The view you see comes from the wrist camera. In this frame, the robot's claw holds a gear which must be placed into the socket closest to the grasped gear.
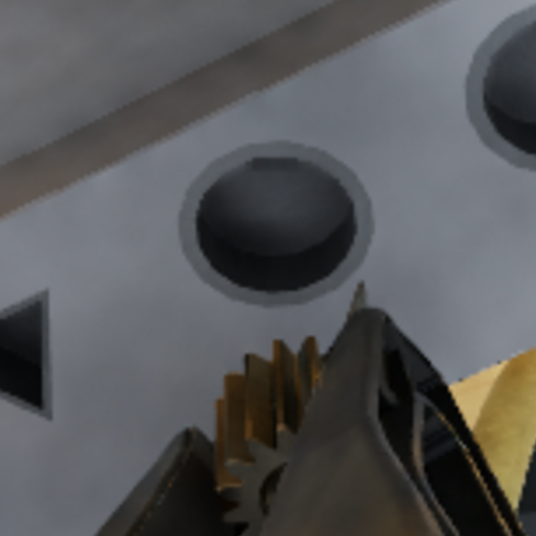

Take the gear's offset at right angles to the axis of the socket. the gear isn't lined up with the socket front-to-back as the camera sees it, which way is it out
forward, toward the camera
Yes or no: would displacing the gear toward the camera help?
No
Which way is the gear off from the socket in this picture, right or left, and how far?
Right, 1.9 mm
